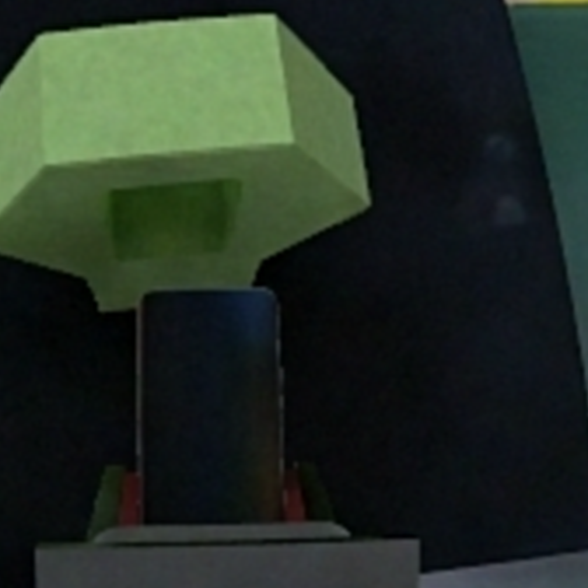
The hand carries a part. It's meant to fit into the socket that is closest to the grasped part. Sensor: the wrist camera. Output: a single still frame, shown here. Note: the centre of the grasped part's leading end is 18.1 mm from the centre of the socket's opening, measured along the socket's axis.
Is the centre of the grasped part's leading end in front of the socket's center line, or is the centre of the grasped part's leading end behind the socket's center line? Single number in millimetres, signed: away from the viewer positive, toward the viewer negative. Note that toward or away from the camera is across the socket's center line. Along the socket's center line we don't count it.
0.4

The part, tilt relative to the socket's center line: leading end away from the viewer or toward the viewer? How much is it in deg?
0 degrees

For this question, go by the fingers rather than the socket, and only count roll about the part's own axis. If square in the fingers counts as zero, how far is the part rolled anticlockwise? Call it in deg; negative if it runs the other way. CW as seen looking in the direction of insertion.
0
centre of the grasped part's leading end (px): (206, 311)
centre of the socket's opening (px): (171, 224)
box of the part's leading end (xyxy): [139, 284, 276, 333]
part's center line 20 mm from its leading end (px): (208, 416)
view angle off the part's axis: 77 degrees
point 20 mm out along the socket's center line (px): (181, 323)
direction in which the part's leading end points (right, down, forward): [-0.02, -0.99, 0.12]
